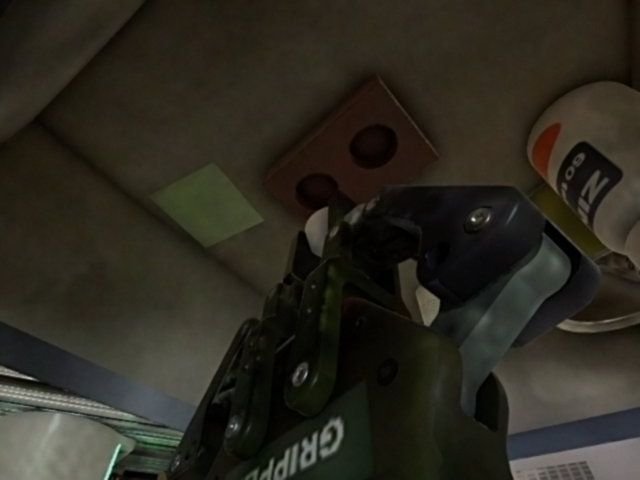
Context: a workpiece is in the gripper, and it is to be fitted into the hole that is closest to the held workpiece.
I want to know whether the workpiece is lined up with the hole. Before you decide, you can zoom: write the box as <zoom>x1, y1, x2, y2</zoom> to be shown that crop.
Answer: <zoom>220, 120, 380, 280</zoom>
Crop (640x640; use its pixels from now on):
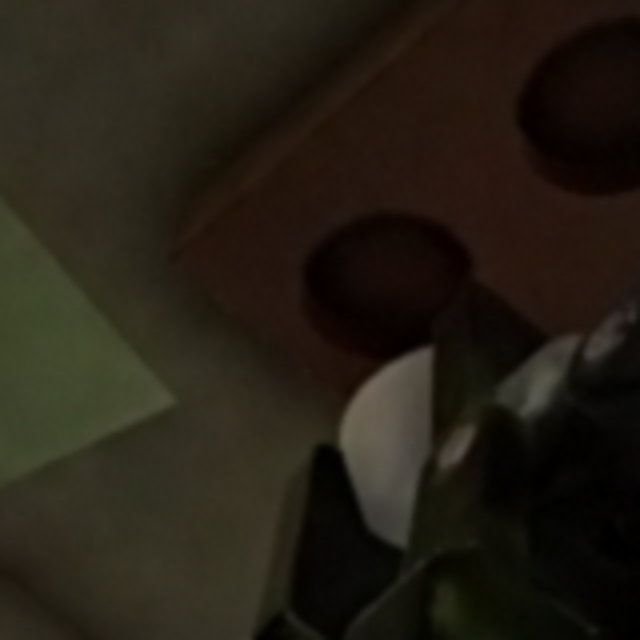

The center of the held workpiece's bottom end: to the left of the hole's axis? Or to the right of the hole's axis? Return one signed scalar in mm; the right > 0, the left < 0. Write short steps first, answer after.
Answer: Leading end at (435, 414), hole at (386, 288)
Gap along the axis ≈ 35.5 mm
Pushed straight in, it lands at (425, 254)
Its miss has a component of 40.3 px to the right
Scale that way ≈ 6.94 px/mm
Offset = 40.3 / 6.94 = 5.8 mm
=> 5.8

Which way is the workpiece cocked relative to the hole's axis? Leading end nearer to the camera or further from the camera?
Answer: Nearer

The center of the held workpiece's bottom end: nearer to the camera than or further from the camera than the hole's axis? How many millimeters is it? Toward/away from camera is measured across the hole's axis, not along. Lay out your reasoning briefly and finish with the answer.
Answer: Leading end at (435, 414), hole at (386, 288)
Gap along the axis ≈ 35.5 mm
Pushed straight in, it lands at (425, 254)
Its miss has a component of 32.7 px nearer to the camera
Scale that way ≈ 5.81 px/mm
Offset = 32.7 / 5.81 = 5.6 mm
=> Nearer, 5.6 mm

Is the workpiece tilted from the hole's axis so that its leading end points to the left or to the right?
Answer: Left

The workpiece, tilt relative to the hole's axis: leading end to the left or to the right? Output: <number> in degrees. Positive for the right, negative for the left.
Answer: -14
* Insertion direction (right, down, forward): [-0.02, -0.68, 0.73]
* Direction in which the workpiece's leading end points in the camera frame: [-0.27, -0.72, 0.64]
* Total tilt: 16°
